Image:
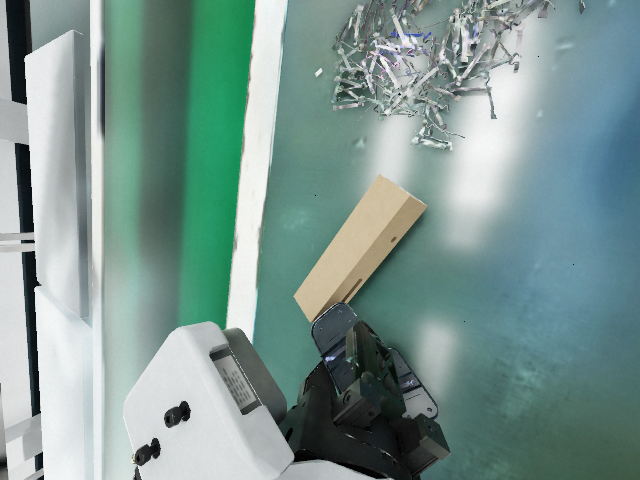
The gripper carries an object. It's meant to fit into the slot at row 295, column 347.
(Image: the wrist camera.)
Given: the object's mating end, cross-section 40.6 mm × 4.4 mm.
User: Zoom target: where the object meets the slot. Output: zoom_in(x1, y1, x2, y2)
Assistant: zoom_in(260, 250, 400, 390)
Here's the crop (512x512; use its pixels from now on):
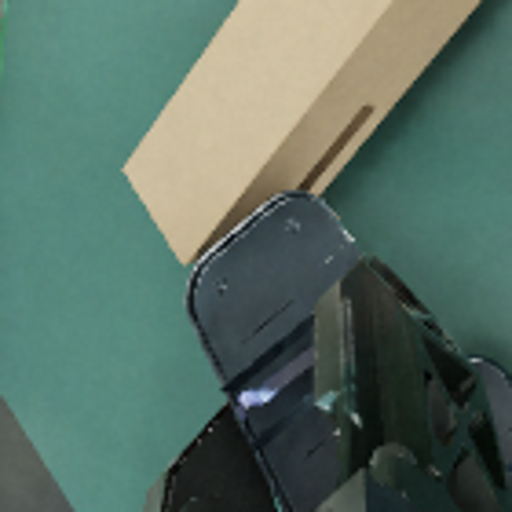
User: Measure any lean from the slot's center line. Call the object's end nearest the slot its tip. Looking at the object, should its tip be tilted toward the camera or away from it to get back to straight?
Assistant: toward
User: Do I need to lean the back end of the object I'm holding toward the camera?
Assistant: No.
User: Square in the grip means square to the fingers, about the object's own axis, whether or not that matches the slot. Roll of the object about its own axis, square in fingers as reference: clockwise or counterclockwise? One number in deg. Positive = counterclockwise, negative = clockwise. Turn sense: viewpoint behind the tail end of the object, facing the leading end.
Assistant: -15
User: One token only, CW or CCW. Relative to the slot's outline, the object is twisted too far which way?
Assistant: CW
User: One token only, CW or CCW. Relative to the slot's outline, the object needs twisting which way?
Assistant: CCW
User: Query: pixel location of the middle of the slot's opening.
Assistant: (320, 167)
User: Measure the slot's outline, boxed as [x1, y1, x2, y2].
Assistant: [267, 104, 373, 227]
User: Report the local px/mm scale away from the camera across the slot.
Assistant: 1.5
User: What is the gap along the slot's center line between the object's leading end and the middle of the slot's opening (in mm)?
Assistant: 1.8 mm
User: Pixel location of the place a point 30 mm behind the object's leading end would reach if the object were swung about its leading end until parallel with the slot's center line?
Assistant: (316, 340)
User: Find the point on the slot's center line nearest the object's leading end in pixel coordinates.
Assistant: (325, 173)
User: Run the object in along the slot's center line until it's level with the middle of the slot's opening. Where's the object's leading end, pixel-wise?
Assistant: (235, 222)
